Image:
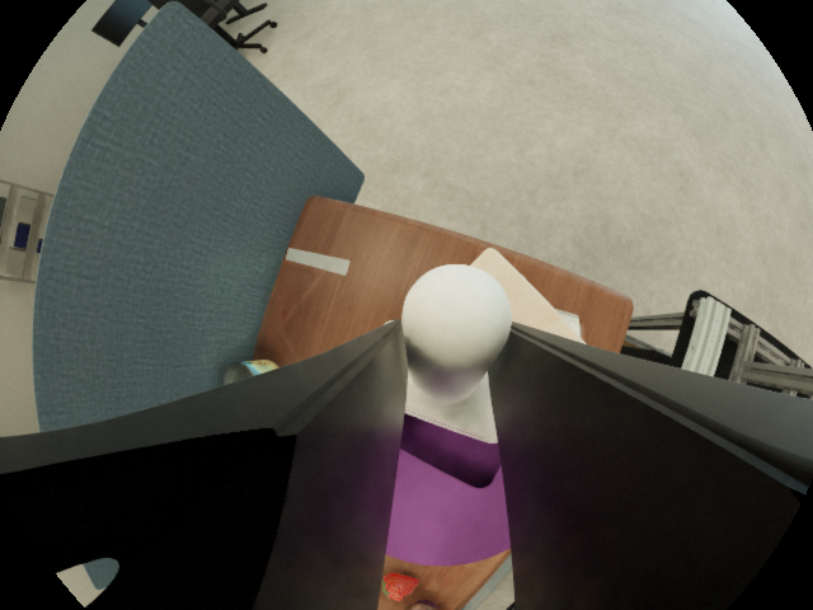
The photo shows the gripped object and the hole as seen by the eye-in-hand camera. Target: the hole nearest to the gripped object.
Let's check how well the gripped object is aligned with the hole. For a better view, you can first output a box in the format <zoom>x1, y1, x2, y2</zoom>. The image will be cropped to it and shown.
<zoom>290, 190, 650, 550</zoom>
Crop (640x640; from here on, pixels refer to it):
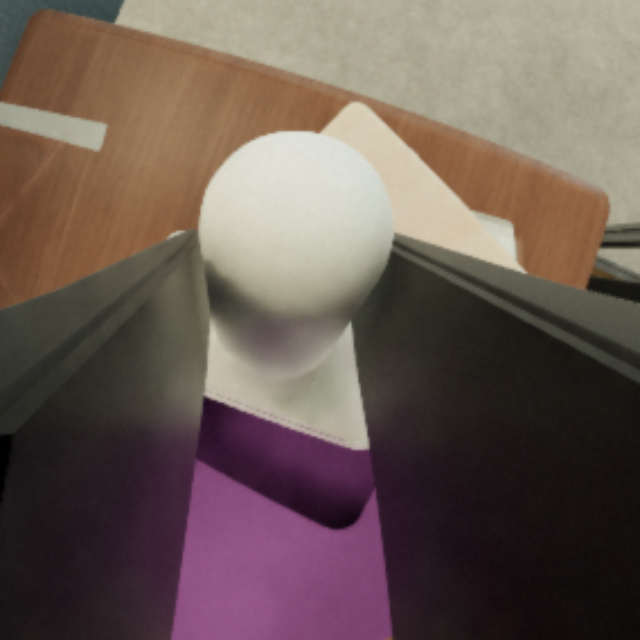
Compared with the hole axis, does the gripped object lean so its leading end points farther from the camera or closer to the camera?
farther
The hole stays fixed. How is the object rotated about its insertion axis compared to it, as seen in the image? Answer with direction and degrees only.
counterclockwise 8 degrees
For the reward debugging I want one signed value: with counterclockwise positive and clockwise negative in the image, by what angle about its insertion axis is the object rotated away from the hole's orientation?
8°
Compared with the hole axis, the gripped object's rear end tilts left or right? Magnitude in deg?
right, 7°
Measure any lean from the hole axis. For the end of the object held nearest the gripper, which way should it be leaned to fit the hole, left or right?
left
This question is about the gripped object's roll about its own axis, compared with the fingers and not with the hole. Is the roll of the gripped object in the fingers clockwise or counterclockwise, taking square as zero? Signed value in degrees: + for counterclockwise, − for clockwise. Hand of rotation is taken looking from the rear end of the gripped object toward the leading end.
-21
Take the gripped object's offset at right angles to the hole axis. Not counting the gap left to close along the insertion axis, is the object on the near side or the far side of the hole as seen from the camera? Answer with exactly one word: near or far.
far
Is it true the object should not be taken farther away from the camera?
Yes
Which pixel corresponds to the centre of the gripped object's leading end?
(269, 343)
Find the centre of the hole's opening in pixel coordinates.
(266, 416)
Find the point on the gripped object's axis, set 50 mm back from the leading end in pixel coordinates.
(301, 202)
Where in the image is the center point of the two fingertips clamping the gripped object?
(274, 254)
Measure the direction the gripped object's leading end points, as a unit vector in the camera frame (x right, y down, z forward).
[0.04, 0.50, 0.87]
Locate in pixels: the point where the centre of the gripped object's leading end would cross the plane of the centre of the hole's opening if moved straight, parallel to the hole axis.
(278, 369)
